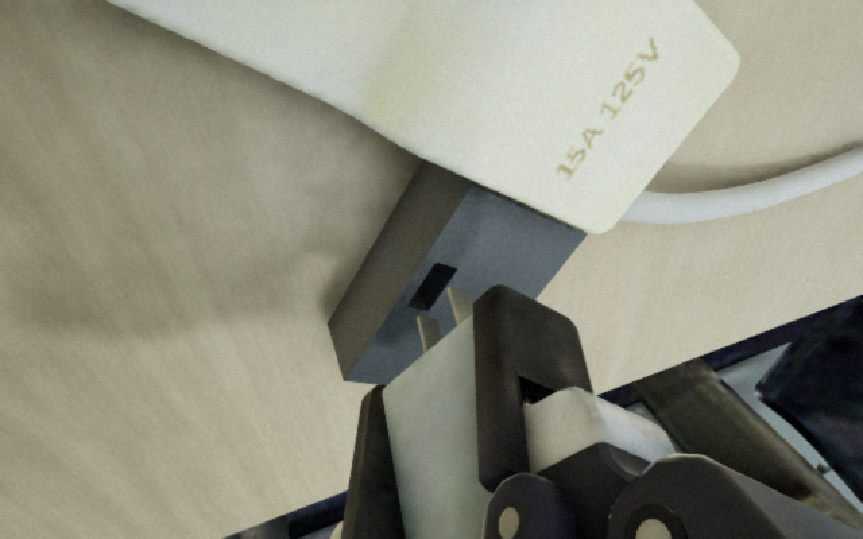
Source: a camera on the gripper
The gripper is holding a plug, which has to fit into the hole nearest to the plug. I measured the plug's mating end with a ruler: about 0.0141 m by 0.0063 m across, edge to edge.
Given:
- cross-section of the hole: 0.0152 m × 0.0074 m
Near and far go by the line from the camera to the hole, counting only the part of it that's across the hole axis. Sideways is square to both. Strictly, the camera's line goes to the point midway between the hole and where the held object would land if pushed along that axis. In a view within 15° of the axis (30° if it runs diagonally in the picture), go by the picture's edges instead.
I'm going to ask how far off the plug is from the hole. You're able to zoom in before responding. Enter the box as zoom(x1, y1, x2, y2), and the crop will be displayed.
zoom(310, 220, 550, 460)
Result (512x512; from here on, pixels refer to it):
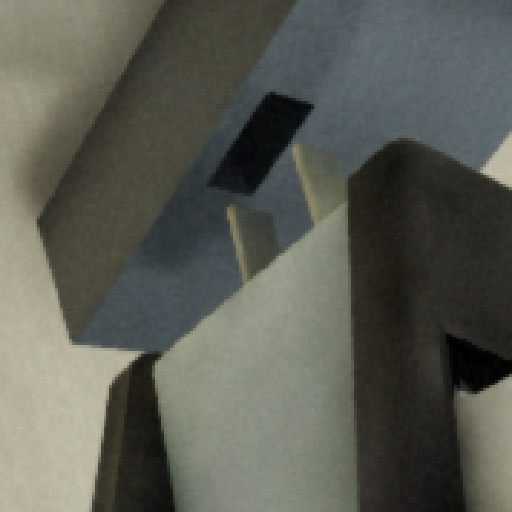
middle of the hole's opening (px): (260, 145)
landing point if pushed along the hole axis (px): (258, 140)
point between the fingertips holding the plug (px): (320, 293)
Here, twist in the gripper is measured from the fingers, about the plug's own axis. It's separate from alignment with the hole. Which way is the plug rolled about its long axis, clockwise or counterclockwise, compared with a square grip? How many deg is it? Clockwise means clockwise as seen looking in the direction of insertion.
clockwise, 1°
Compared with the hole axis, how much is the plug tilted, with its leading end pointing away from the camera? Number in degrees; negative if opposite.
-7
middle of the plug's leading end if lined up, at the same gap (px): (282, 185)
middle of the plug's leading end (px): (280, 181)
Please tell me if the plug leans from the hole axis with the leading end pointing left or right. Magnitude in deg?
right, 12°
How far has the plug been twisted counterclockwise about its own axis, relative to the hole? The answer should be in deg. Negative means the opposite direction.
-1
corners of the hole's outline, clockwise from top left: (268, 90), (315, 104), (252, 196), (205, 185)
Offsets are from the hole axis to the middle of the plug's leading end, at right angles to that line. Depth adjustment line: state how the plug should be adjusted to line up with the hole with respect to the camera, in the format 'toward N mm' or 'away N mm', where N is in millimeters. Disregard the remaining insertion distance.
away 0.9 mm
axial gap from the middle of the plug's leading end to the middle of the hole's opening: 7.6 mm
